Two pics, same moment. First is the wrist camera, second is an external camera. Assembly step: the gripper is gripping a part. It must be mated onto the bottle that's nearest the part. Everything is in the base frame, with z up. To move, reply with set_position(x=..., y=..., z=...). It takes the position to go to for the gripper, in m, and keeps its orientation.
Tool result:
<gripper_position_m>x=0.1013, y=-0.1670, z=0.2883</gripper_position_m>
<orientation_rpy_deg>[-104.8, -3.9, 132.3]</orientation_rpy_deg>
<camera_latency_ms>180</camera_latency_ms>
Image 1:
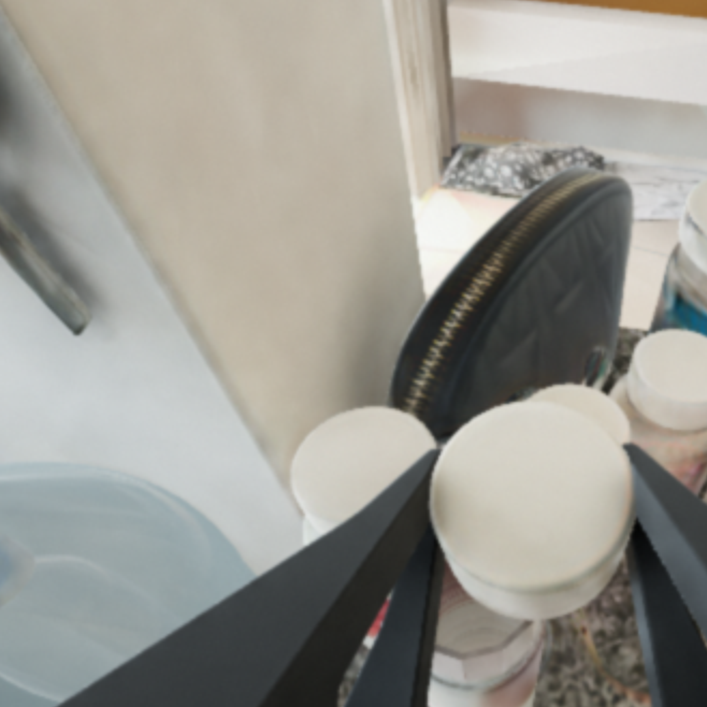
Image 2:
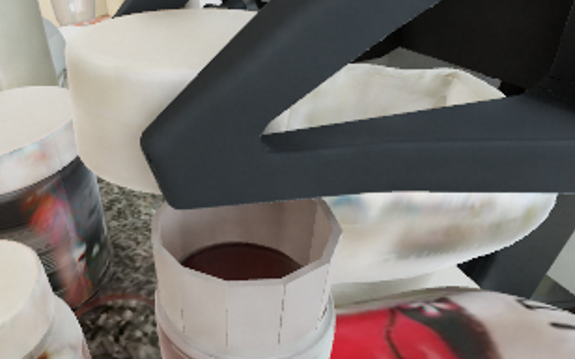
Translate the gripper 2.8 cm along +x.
set_position(x=0.1293, y=-0.1670, z=0.2883)
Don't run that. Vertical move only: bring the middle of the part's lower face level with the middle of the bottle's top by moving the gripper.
set_position(x=0.1013, y=-0.1670, z=0.2754)
